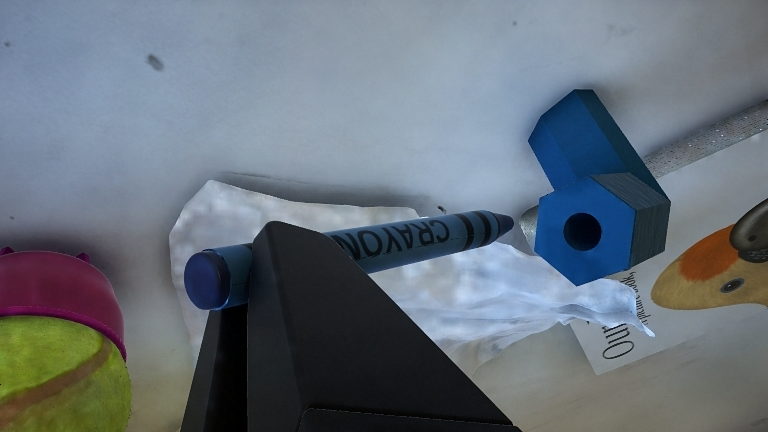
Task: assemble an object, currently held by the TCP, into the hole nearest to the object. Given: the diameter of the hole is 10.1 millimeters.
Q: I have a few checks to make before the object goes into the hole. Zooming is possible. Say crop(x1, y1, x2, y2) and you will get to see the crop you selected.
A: crop(420, 100, 650, 330)
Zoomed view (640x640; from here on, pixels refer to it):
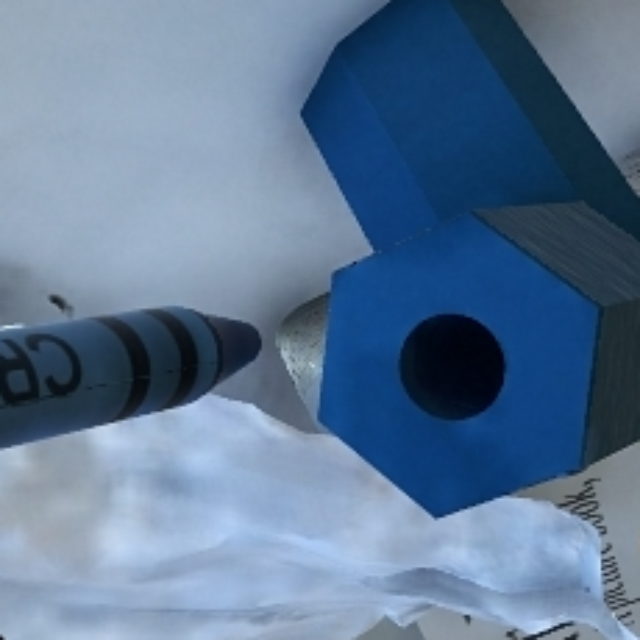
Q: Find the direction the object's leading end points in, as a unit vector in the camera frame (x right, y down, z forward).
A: [0.60, -0.08, 0.79]
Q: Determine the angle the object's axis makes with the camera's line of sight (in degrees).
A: 27
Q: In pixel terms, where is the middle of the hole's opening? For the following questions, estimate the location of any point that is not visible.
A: (451, 367)
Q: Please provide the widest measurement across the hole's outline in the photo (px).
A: 109
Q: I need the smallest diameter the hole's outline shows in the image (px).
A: 104
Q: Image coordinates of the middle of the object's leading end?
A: (244, 342)
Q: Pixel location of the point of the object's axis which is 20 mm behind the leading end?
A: (122, 365)
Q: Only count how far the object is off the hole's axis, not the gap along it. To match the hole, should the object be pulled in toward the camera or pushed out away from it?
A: Pulled in
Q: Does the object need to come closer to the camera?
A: Yes.
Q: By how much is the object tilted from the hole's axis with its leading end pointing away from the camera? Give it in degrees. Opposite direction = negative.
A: -1
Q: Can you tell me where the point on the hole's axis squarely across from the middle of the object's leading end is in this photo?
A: (326, 401)
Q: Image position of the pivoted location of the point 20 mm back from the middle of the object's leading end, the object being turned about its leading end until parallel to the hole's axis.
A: (126, 365)
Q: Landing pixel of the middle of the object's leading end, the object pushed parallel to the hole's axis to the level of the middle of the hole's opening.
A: (377, 316)
